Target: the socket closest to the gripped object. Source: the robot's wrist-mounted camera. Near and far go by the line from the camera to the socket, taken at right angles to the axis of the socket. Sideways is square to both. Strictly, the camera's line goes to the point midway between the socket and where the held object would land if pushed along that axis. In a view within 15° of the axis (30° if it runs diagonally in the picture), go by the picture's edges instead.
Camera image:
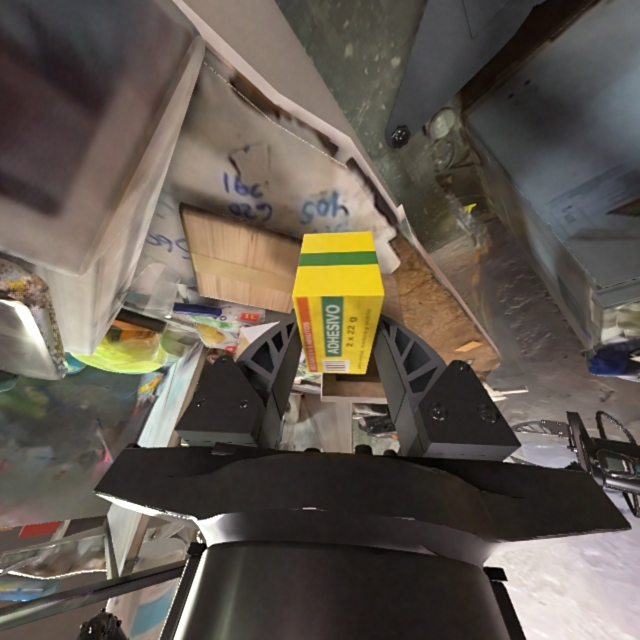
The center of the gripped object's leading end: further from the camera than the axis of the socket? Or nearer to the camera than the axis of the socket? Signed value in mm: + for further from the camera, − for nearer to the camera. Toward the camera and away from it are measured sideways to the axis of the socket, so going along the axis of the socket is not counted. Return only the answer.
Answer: -9.8

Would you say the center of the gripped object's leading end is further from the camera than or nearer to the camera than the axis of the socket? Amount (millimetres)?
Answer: 9.8 mm nearer

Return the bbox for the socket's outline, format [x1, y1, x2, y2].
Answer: [335, 319, 389, 383]

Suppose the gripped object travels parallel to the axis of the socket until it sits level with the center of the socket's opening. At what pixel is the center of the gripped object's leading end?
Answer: (334, 349)

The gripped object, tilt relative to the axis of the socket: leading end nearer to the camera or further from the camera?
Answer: nearer

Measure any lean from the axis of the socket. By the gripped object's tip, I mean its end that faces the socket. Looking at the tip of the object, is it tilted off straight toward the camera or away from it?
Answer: Toward

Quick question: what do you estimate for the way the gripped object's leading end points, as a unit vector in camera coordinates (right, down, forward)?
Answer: [0.07, 0.64, 0.76]

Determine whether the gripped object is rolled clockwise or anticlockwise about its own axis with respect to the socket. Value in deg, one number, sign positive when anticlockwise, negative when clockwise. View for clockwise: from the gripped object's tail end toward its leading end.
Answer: -1

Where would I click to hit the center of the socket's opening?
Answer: (360, 348)

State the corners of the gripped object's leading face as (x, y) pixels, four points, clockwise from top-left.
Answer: (313, 315), (360, 315), (365, 374), (308, 373)

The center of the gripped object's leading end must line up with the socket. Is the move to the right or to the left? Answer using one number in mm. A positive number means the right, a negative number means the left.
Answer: 20.4

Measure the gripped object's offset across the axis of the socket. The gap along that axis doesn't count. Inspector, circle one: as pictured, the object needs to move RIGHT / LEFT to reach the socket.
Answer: Right

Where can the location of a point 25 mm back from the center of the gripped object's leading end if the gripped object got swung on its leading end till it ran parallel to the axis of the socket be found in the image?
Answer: (340, 326)

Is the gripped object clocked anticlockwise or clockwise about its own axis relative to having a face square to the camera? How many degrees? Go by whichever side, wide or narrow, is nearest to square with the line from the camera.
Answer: 1° clockwise

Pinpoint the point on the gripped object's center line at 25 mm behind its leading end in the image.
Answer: (336, 322)

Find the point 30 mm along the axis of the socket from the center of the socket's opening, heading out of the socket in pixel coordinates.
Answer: (368, 333)

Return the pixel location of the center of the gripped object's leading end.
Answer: (336, 341)
